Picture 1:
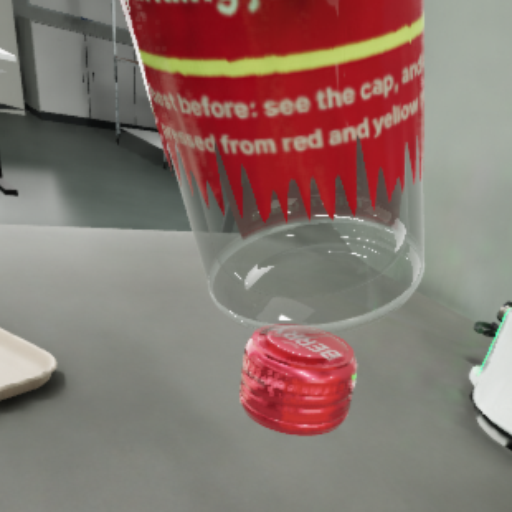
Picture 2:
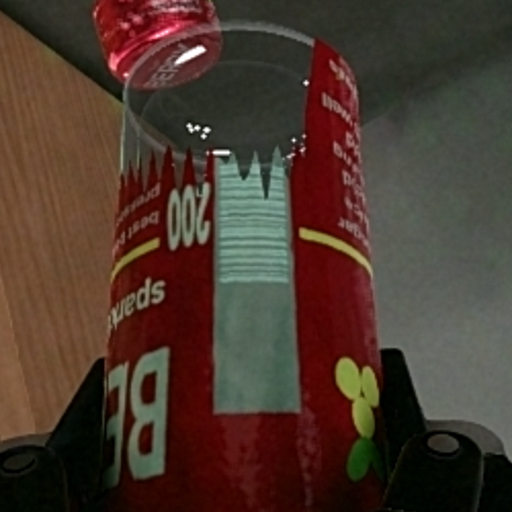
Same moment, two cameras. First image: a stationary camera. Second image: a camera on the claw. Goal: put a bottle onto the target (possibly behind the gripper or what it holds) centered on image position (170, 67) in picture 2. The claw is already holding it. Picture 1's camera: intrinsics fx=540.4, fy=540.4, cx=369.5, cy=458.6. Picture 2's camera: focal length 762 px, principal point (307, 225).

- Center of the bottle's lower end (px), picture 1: (318, 283)
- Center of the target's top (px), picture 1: (304, 340)
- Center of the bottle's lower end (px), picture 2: (240, 91)
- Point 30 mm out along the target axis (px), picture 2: (204, 183)
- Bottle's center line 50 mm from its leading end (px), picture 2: (243, 282)
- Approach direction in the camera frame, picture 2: [-0.30, -0.93, 0.22]
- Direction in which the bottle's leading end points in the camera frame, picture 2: [-0.05, -0.87, 0.49]
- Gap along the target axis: 10 mm
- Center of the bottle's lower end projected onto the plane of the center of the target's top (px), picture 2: (229, 53)
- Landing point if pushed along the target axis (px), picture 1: (312, 320)
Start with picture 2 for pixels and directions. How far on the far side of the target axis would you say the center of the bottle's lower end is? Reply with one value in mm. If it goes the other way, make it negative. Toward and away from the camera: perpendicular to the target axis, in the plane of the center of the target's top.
+2
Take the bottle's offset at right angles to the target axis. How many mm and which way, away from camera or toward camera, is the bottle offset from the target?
2 mm away from the camera.
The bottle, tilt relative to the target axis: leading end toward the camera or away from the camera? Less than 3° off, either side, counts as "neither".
Away
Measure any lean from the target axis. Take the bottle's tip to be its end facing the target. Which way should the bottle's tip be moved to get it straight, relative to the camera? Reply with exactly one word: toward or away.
toward
